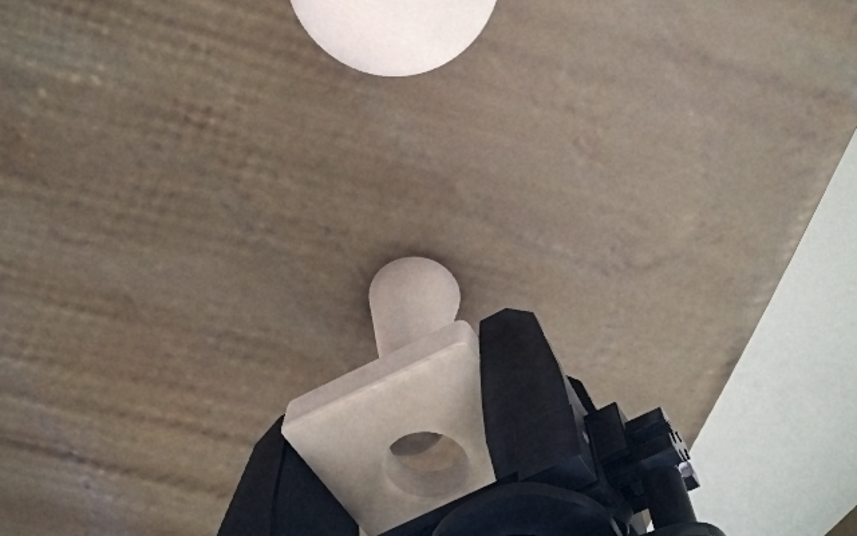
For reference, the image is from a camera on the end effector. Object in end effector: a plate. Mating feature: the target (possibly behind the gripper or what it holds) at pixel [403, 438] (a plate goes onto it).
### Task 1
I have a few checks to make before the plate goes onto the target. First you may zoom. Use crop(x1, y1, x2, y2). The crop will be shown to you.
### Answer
crop(370, 136, 770, 536)
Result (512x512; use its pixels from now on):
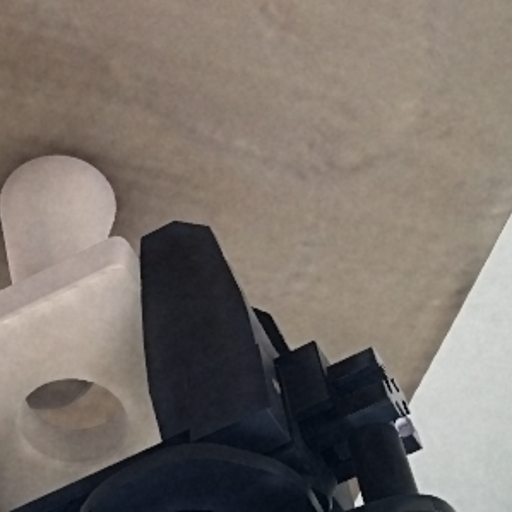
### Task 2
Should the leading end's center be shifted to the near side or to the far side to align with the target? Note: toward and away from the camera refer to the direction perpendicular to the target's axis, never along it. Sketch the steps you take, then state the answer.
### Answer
Leading end at [77, 384], target at [43, 387]
Gap along the axis ≈ 0.9 mm
Pushed straight on, it lands at [77, 380]
Its miss has a component of 8.4 px to the near side
Scale that way ≈ 4.72 px/mm
Offset = 8.4 / 4.72 = 1.8 mm
Answer: far side
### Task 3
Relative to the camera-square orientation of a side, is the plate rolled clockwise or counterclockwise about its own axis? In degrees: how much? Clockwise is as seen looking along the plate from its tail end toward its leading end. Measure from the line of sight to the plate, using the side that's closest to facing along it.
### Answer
counterclockwise, 34°
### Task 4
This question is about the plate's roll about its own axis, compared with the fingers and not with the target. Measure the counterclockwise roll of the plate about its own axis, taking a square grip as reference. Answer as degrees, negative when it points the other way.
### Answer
-1
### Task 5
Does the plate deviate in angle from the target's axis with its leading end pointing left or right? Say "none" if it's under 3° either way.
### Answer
none
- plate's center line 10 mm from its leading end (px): [75, 423]
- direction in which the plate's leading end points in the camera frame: [0.04, -0.47, 0.88]
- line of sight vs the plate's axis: 38°
